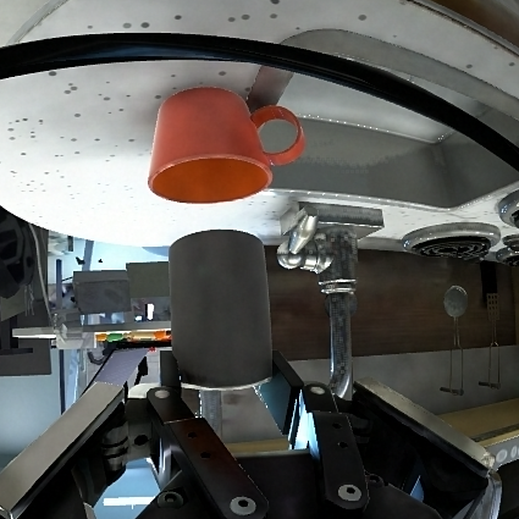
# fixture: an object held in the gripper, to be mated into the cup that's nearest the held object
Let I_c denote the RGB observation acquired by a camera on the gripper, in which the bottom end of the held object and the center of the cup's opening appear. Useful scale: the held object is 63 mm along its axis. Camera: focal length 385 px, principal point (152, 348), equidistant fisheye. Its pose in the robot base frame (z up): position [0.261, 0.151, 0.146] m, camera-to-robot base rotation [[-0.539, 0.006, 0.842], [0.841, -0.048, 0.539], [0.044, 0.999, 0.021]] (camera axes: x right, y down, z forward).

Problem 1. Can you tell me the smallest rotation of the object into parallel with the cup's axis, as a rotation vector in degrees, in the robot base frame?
[-6, 7, 0]
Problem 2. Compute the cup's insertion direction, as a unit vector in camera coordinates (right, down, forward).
[-0.04, -1.00, -0.02]
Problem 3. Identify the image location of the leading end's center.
(216, 249)
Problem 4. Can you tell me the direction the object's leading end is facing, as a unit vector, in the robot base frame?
[0.13, 0.11, -0.99]
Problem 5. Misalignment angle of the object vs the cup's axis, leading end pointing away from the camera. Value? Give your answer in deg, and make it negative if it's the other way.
10
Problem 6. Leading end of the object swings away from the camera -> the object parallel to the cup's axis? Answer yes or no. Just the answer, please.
no
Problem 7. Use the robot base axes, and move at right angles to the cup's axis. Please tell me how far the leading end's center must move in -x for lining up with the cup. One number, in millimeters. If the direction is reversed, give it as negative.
0.4
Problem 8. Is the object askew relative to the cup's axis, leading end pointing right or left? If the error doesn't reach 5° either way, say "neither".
neither
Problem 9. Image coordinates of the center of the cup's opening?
(210, 183)
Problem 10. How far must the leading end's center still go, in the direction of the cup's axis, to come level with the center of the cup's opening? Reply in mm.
31.9 mm
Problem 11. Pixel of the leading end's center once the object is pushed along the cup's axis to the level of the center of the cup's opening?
(210, 184)
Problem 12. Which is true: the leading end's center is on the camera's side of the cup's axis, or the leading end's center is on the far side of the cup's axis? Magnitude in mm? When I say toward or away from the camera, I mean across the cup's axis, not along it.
far side, 0.7 mm
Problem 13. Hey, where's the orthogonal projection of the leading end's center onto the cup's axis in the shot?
(215, 248)
